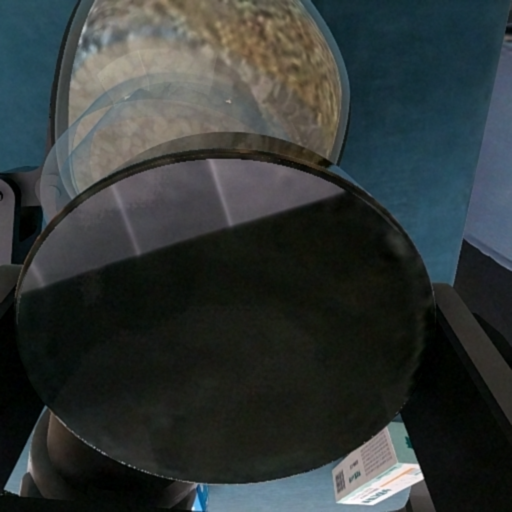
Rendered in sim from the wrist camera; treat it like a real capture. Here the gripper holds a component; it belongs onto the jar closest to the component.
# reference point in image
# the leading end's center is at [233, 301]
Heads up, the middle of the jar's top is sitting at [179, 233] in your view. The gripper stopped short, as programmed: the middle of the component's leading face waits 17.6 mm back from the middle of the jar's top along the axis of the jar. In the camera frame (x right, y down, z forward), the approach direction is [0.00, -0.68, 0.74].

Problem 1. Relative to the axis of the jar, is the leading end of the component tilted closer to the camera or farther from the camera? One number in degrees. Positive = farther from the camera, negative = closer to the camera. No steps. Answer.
17
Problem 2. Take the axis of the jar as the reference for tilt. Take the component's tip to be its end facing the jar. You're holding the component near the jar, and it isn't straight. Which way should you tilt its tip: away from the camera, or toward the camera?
toward
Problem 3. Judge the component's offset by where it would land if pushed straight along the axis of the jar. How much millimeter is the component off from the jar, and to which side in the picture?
13.6 mm to the right
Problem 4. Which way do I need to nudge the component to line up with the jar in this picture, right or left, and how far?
Left, 13.6 mm
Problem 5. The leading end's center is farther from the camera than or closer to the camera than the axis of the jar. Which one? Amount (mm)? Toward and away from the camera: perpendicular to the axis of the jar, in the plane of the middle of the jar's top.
Farther, 0.6 mm
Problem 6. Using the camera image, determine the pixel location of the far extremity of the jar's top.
[173, 313]
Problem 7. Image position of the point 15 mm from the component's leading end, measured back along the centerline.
[230, 352]
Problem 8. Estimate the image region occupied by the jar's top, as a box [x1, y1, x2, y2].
[40, 99, 309, 314]
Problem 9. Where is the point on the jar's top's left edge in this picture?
[41, 211]
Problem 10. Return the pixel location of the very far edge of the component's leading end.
[209, 412]
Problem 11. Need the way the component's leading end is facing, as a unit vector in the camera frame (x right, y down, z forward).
[-0.03, -0.44, 0.90]
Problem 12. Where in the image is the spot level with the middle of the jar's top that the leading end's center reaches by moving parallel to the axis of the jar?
[236, 244]
